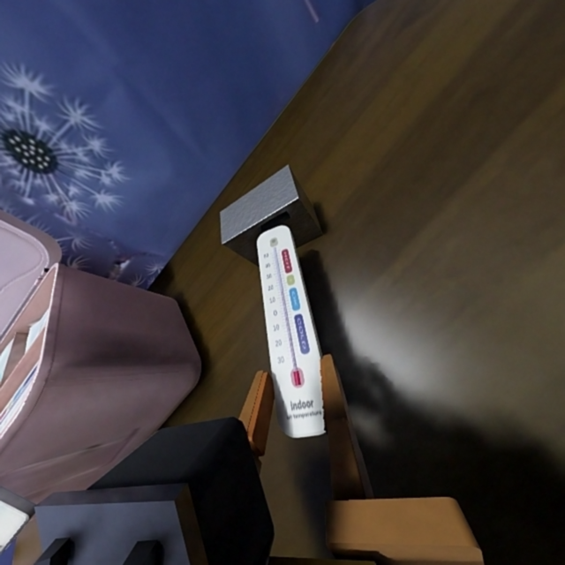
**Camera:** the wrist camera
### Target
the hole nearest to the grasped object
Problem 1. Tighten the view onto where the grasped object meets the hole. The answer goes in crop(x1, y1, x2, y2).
crop(140, 140, 350, 350)
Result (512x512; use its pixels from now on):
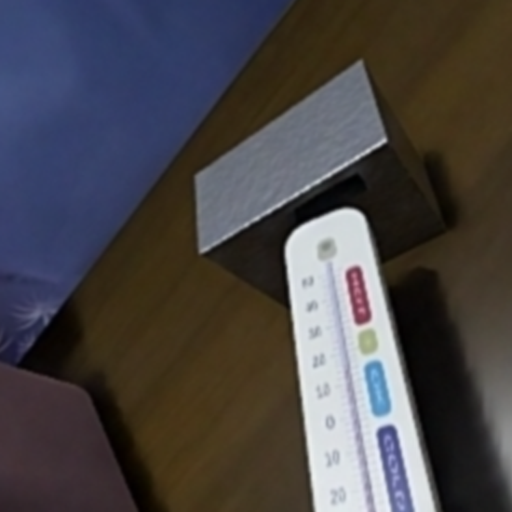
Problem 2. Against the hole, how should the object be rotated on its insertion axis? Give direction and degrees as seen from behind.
Anticlockwise 10°
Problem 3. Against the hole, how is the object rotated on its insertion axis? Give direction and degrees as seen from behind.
Clockwise 10°
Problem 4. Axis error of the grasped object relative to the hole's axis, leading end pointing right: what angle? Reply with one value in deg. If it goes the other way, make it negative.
+1
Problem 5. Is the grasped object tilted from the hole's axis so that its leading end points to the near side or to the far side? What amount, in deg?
far side, 4°
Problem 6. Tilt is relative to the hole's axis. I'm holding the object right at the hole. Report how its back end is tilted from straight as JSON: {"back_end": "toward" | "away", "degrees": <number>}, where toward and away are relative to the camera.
{"back_end": "toward", "degrees": 4}
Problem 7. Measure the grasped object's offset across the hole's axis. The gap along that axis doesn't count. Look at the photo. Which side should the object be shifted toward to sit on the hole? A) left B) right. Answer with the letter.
B
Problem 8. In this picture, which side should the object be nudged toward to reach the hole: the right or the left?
It should be nudged toward the right.
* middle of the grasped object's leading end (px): x=325, y=223
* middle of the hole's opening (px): x=326, y=201
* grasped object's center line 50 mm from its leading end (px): x=346, y=340
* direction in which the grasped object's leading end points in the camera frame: [-0.15, -0.85, 0.51]
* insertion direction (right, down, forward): [-0.18, -0.88, 0.45]
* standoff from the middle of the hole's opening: 10 mm
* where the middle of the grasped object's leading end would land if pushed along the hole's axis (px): x=321, y=202
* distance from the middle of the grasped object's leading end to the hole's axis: 2 mm
